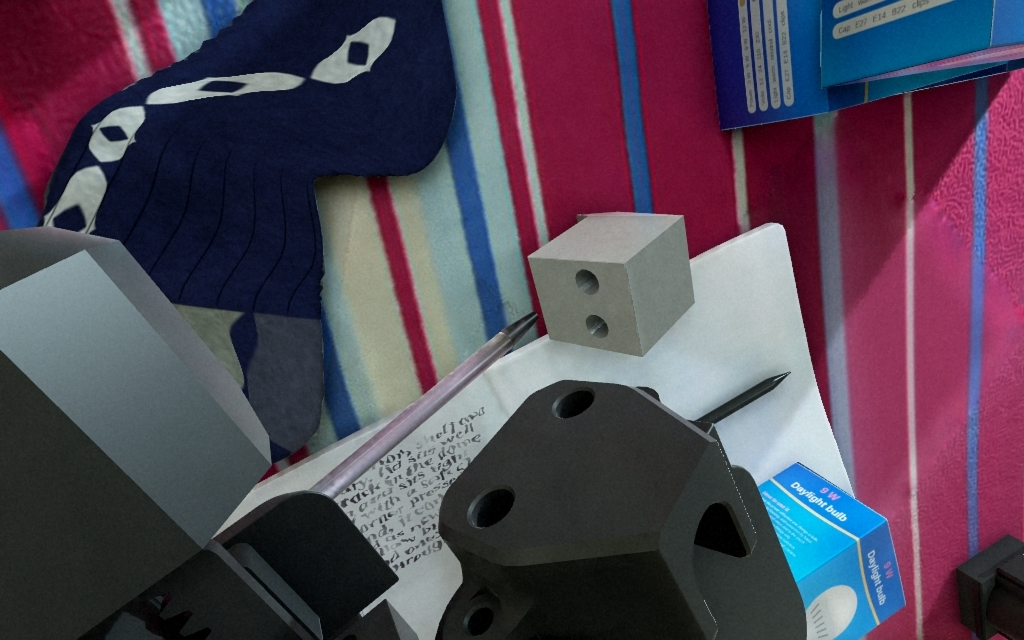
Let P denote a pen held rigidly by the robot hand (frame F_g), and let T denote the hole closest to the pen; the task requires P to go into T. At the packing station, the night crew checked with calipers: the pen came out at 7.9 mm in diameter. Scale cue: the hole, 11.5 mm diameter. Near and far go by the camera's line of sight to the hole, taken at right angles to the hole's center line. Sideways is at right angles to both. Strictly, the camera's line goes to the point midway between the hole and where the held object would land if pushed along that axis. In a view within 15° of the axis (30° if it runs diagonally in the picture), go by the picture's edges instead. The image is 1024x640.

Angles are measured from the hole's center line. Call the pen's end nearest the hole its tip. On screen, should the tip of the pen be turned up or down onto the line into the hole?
down
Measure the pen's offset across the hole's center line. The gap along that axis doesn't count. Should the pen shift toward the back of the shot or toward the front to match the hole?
Toward the front
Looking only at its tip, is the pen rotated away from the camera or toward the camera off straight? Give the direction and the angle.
Toward the camera, 11.3°
